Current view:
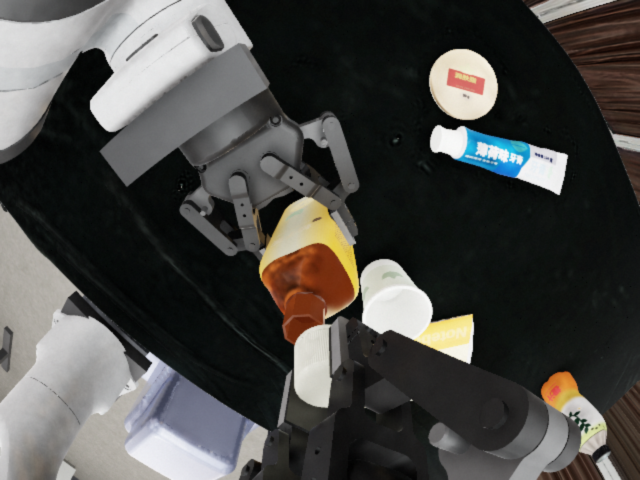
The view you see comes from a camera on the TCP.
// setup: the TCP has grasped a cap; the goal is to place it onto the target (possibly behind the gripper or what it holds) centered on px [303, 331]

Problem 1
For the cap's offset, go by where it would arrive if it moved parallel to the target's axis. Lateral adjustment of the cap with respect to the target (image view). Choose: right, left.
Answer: Left
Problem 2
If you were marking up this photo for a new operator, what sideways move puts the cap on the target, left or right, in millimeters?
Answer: Left, 11.3 mm
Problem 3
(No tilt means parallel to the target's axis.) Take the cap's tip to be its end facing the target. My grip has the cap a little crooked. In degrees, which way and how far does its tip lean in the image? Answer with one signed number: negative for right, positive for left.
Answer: 5°
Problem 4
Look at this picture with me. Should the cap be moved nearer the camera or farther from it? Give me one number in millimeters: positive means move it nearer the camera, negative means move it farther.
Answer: -5.2 mm
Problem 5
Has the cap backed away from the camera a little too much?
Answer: No
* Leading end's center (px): [325, 349]
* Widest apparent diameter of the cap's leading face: 61 px
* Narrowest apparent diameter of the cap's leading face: 46 px
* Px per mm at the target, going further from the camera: 1.5
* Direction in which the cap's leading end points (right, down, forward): [-0.06, -0.34, 0.94]
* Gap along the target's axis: 20.3 mm
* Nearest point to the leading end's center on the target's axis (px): [300, 355]
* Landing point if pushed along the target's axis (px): [325, 324]
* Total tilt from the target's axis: 5°
